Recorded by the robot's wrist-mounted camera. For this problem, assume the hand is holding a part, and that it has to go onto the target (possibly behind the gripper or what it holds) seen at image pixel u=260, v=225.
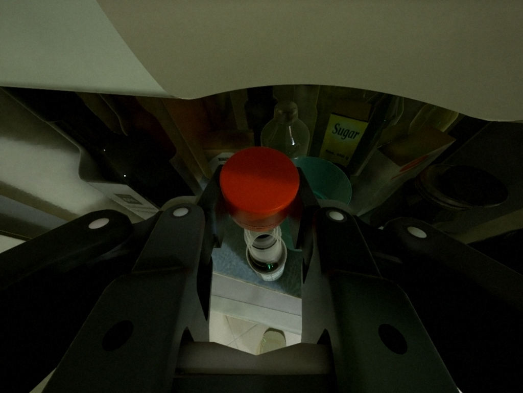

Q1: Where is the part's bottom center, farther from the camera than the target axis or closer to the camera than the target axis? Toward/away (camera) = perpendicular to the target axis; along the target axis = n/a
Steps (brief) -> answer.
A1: Bottom at (258, 201), target at (260, 225)
Gap along the axis ≈ 46.4 mm
Pushed straight on, it lands at (264, 233)
Its miss has a component of 9.1 px closer to the camera
Scale that way ≈ 1.26 px/mm
Offset = 9.1 / 1.26 = 7.2 mm
Final answer: Closer
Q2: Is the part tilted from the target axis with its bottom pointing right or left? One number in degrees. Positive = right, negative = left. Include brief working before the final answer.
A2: Bottom at (258, 201)
20 mm back along its center line: (259, 179)
If it were straight, that would be at (254, 176)
The difference has a component of 4.7 px right
At about 2.48 px/mm, that's 4.7 / 2.48 = 1.9 mm
Its rear end leans asin(1.9 / 20) = 5° that way, so its bottom points left
Final answer: -5
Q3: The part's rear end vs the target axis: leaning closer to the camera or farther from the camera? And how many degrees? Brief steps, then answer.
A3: Bottom at (258, 201)
20 mm back along its center line: (259, 179)
If it were straight, that would be at (254, 176)
The difference has a component of 3.6 px closer to the camera
At about 1.93 px/mm, that's 3.6 / 1.93 = 1.9 mm
Its rear end leans asin(1.9 / 20) = 5° that way, so its bottom points farther from the camera
Final answer: 5° closer
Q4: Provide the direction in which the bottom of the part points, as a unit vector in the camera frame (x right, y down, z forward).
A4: [-0.03, 0.47, 0.88]
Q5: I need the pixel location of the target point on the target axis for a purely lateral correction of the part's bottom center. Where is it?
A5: (253, 190)
